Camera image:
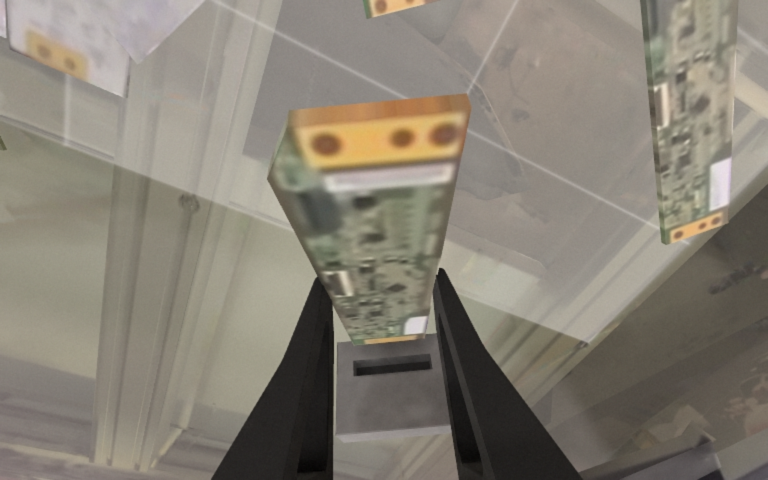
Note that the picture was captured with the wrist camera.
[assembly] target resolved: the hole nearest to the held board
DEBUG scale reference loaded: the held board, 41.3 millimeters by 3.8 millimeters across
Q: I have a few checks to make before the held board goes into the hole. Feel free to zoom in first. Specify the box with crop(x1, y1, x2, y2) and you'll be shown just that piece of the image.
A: crop(180, 80, 530, 430)
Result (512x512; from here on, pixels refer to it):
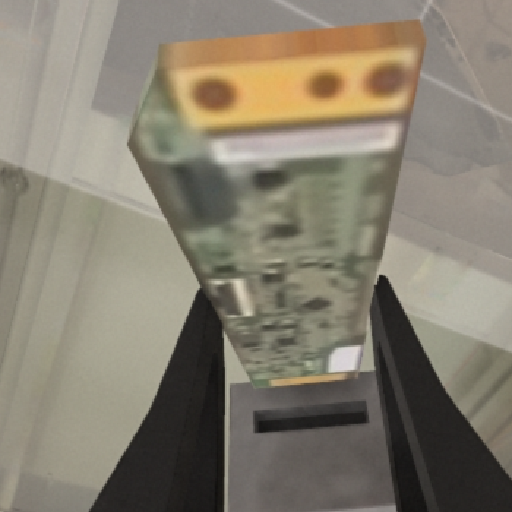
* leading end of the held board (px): (305, 378)
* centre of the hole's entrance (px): (310, 416)
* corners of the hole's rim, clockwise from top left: (253, 410), (365, 400), (369, 423), (253, 433)
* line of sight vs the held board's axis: 14 deg
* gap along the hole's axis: 13.4 mm
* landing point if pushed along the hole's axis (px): (307, 390)
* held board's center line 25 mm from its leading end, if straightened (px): (301, 352)
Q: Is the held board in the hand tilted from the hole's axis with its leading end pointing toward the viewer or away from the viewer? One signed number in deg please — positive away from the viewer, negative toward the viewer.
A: 8
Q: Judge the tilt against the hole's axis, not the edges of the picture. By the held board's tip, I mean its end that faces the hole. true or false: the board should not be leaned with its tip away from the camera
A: true
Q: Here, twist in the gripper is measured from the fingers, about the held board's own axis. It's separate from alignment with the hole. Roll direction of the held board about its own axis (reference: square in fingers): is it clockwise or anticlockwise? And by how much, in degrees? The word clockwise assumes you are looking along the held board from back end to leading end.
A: 1 deg anticlockwise
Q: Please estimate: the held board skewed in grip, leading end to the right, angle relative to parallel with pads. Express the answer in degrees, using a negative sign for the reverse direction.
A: 0
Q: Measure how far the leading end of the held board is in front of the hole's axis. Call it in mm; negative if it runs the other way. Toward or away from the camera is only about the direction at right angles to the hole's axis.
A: -10.8
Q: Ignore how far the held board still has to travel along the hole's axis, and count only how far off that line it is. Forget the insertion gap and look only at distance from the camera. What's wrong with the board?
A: Too far from the camera.
